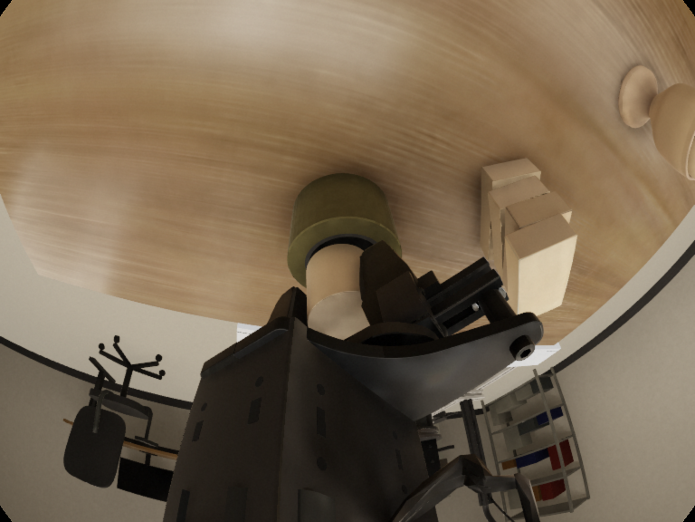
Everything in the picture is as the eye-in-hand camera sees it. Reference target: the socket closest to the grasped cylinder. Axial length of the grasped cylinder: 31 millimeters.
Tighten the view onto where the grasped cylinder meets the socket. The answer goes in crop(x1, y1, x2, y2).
crop(280, 180, 440, 340)
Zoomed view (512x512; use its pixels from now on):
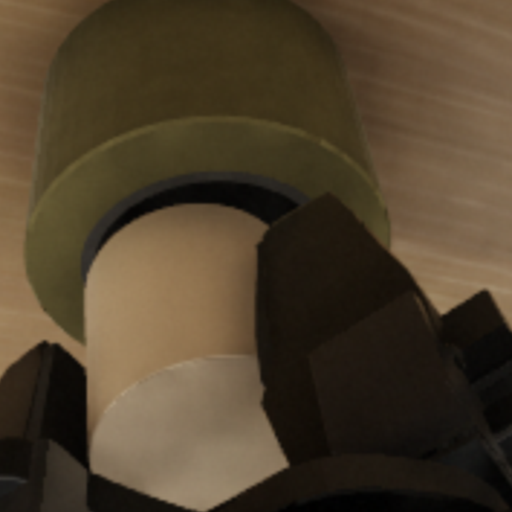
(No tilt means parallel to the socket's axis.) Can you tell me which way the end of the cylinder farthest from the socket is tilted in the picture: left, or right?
Right
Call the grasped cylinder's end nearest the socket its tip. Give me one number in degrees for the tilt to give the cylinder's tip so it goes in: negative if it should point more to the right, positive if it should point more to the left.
-3.3°
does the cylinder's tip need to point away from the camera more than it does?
no
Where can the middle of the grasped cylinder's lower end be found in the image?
(190, 289)
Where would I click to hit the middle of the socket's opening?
(209, 266)
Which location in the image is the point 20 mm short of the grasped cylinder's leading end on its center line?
(205, 388)
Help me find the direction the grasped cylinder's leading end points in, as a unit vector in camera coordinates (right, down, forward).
[-0.12, -0.57, 0.82]
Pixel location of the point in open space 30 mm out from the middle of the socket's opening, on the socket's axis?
(224, 448)
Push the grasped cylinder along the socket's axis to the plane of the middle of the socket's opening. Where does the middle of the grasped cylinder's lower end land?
(188, 267)
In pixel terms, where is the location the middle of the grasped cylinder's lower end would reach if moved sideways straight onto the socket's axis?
(211, 288)
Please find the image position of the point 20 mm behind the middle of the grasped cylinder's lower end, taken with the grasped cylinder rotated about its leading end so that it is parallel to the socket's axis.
(197, 410)
